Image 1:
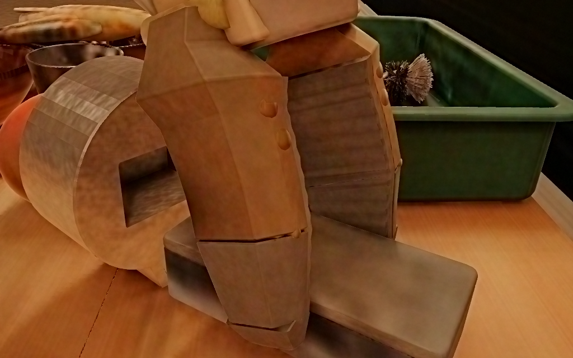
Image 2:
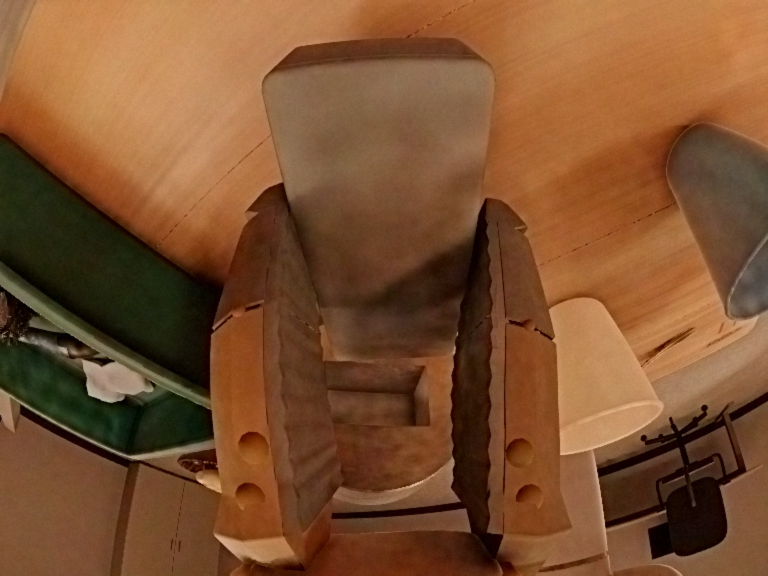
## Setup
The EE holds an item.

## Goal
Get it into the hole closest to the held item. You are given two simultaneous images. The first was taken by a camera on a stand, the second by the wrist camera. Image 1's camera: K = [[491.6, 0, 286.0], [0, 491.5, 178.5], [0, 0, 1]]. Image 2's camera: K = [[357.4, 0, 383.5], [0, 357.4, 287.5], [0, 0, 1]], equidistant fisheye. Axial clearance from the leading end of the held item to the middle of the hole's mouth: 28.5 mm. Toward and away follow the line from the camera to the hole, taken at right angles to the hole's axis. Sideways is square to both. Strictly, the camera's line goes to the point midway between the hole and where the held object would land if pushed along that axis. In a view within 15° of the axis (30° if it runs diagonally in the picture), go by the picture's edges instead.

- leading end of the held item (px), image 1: (200, 236)
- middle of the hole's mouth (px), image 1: (169, 177)
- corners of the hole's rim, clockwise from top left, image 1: (117, 163), (209, 129), (210, 187), (126, 228)
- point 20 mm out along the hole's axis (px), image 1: (196, 190)
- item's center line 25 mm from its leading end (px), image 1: (242, 254)
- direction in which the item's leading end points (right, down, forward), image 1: [-0.86, -0.27, 0.43]
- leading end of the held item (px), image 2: (392, 330)
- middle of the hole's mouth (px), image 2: (375, 393)
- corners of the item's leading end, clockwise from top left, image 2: (341, 304), (442, 300), (450, 357), (337, 362)
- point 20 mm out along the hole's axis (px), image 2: (378, 375)
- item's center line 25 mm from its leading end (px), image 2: (391, 296)
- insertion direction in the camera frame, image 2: [-0.10, 0.66, 0.74]
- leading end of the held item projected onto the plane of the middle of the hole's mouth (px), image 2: (386, 360)
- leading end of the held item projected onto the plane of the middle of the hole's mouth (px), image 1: (163, 214)
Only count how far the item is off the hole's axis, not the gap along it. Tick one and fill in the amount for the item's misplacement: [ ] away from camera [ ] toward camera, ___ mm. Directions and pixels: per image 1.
Away from camera, 10 mm
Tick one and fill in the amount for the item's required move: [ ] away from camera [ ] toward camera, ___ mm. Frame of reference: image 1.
Toward camera, 10 mm
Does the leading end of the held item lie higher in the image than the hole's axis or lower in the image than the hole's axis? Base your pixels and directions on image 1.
lower
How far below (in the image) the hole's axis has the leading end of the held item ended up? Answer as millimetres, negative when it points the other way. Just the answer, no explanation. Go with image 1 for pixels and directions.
+18
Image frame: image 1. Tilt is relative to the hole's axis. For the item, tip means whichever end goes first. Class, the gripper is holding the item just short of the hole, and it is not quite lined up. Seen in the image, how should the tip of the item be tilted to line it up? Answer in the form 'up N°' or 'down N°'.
up 7°
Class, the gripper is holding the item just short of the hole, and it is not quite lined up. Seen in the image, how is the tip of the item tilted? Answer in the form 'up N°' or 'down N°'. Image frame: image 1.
down 7°
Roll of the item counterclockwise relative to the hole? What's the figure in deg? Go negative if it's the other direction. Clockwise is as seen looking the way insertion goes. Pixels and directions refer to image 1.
+1
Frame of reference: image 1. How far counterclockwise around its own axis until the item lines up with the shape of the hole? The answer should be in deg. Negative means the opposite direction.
-1
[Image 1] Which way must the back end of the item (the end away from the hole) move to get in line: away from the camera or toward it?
Toward it
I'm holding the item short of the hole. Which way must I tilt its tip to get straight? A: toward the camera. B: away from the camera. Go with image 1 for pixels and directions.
B
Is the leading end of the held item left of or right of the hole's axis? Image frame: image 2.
right
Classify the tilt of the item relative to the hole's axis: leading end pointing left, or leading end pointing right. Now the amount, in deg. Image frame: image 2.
8° right
